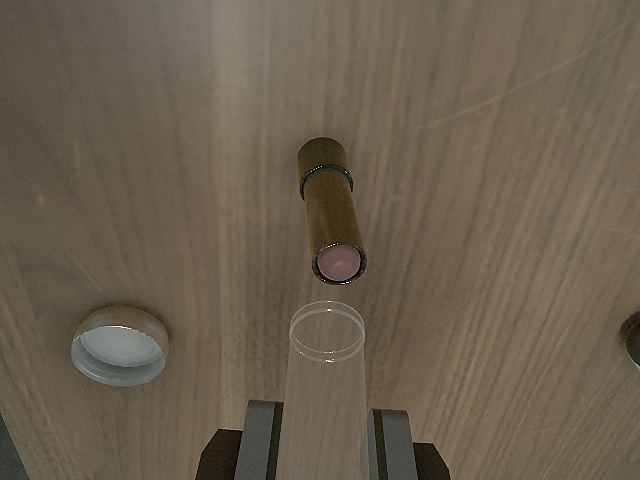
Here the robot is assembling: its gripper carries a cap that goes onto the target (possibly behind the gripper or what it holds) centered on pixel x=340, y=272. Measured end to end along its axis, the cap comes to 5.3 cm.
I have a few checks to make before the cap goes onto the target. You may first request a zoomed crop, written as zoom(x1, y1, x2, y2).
zoom(180, 180, 440, 440)
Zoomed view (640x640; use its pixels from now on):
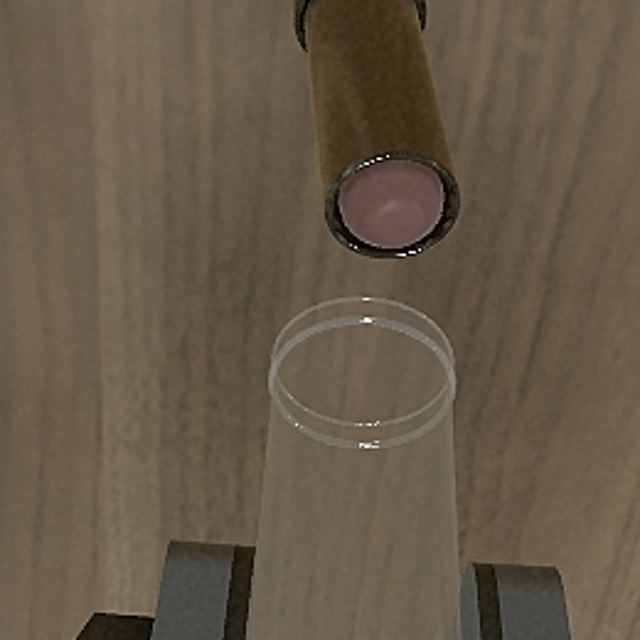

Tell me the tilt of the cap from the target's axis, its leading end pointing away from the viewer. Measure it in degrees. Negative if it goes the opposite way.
1

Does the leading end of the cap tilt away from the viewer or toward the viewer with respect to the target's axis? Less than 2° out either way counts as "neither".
neither

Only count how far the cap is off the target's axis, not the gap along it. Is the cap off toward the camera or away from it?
away

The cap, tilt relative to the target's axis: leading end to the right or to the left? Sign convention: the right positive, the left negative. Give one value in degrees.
6

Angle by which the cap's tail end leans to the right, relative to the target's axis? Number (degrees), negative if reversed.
-6

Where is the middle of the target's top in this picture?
[396, 227]

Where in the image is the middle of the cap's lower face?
[362, 362]

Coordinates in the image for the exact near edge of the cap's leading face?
[352, 295]

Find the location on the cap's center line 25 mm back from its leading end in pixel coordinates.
[356, 580]

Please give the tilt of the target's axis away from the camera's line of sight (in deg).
41°

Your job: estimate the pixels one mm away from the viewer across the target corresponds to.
7.1

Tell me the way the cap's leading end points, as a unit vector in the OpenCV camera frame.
[0.03, -0.59, 0.80]

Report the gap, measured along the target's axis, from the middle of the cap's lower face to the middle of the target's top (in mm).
15.4 mm

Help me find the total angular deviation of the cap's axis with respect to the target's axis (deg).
6°
